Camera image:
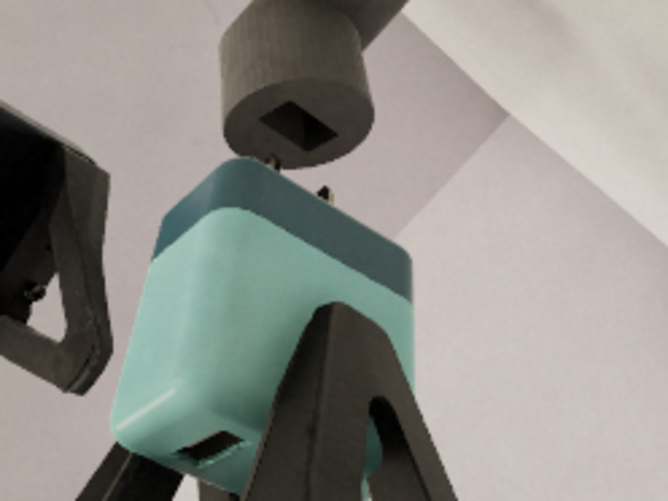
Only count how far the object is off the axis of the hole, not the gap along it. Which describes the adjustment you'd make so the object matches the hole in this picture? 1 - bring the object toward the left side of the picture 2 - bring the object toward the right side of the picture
2

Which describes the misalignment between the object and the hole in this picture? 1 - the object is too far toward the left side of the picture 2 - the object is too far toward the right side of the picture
1

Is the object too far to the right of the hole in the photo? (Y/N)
N

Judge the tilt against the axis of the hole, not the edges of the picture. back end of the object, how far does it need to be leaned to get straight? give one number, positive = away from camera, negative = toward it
+13.2°

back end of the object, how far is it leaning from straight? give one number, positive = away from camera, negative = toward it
-13.2°

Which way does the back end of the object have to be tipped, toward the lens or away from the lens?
Away from the lens

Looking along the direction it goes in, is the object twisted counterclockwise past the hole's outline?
Yes.

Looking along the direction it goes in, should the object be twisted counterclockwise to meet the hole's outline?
No.

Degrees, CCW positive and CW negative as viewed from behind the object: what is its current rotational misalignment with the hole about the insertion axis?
13.6°

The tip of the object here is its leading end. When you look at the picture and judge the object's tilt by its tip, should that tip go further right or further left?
The tip should go further left.

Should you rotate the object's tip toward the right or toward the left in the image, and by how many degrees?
Toward the left, 9.3°

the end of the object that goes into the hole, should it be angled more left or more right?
left

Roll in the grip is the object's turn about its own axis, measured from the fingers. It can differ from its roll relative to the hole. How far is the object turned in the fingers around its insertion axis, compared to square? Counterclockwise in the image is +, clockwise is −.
13.1°

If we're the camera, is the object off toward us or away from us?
away from us

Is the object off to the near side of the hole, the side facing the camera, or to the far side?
far

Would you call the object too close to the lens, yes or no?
No
